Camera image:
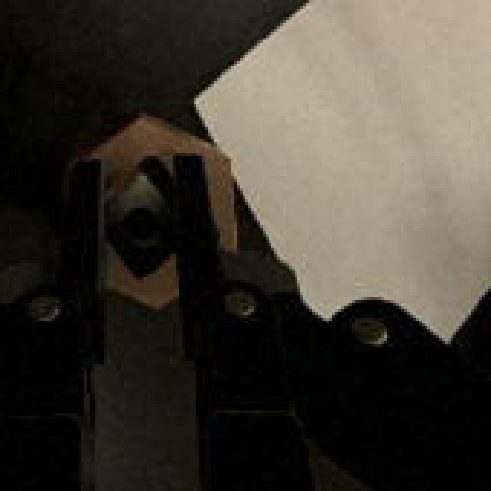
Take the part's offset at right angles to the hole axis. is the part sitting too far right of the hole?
no
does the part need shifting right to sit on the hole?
yes
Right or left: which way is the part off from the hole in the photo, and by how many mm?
Left, 2.0 mm
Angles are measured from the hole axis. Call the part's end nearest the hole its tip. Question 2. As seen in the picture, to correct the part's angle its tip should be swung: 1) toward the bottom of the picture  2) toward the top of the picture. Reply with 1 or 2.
2
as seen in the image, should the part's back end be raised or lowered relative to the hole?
it should be lowered.
